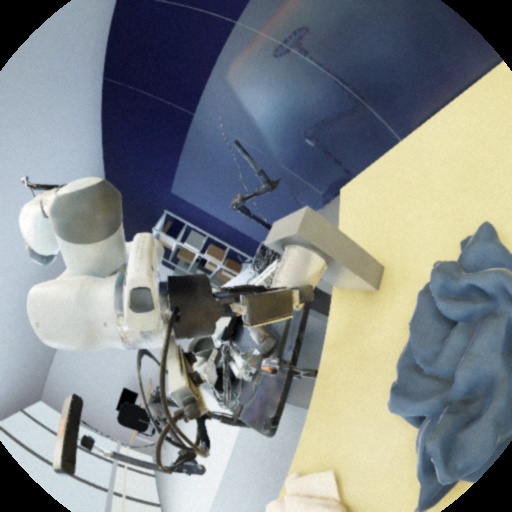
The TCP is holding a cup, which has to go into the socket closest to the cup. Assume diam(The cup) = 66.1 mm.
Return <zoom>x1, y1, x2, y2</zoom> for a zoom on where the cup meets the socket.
<zoom>260, 210, 360, 310</zoom>
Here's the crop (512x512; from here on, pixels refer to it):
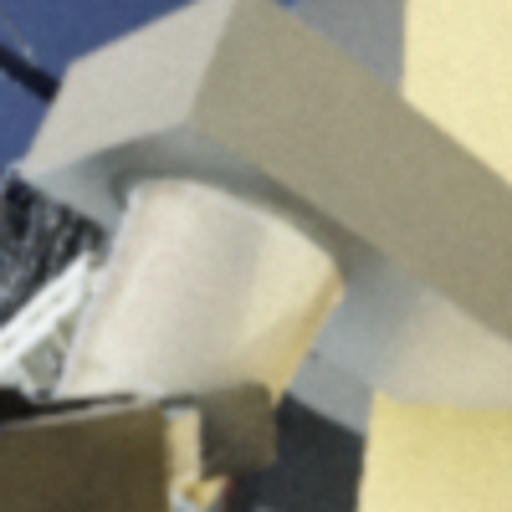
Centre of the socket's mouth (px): (228, 232)
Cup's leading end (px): (237, 245)
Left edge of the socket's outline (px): (120, 190)
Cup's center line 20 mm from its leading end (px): (206, 306)
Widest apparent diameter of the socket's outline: 232 px
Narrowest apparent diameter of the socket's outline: 75 px
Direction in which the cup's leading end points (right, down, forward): [0.49, -0.83, 0.27]
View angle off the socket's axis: 71 deg
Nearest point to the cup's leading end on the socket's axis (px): (221, 250)
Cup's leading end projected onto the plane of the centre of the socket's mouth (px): (244, 227)
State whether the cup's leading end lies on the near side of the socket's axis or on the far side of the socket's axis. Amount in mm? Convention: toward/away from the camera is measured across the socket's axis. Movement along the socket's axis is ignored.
Can't tell exactly from this view: probably between 15.0 mm to the near side and 4.0 mm to the far side. I'd look again from closer, or from another side.
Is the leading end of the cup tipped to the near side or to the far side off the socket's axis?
Far side
